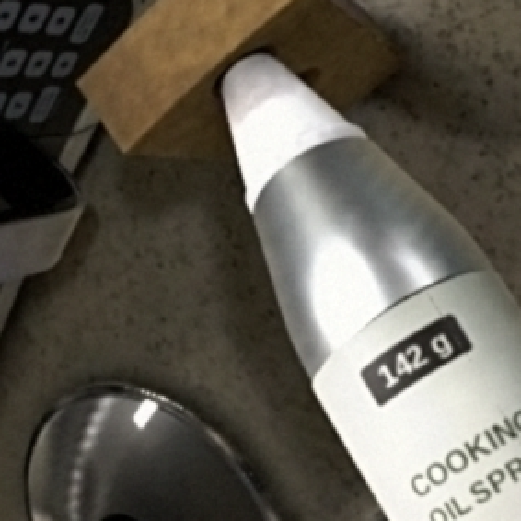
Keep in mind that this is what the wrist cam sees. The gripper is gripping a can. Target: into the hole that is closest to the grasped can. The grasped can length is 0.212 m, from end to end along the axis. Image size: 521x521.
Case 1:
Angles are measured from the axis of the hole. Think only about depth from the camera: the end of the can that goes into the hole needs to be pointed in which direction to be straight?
Toward the camera
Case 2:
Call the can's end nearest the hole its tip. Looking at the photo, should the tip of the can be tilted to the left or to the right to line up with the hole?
To the left.
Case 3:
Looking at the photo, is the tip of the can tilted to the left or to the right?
To the right.
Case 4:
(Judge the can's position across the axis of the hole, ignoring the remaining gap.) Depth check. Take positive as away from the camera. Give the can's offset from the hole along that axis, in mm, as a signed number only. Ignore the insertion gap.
-5.5
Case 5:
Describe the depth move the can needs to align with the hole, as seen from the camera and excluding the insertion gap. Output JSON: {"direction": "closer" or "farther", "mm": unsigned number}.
{"direction": "farther", "mm": 5.5}
